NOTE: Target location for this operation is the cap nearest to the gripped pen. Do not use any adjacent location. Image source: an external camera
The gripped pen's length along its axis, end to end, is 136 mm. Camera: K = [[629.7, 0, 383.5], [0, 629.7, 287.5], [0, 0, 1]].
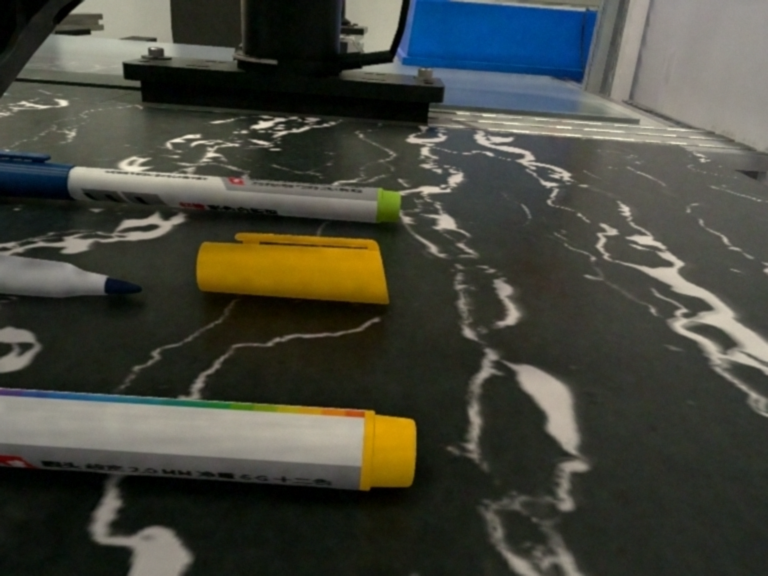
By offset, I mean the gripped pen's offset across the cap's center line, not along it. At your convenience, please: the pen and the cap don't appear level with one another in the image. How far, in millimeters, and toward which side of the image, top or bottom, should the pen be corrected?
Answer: Toward the top, 6 mm
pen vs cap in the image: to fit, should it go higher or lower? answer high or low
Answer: high
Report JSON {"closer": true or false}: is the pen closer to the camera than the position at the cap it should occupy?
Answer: {"closer": true}
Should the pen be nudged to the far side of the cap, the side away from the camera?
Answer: Yes
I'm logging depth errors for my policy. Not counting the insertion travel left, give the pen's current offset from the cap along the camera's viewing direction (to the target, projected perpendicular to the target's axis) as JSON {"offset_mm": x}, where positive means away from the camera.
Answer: {"offset_mm": -2}
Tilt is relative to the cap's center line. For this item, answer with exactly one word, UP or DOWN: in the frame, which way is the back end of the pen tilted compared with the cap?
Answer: UP
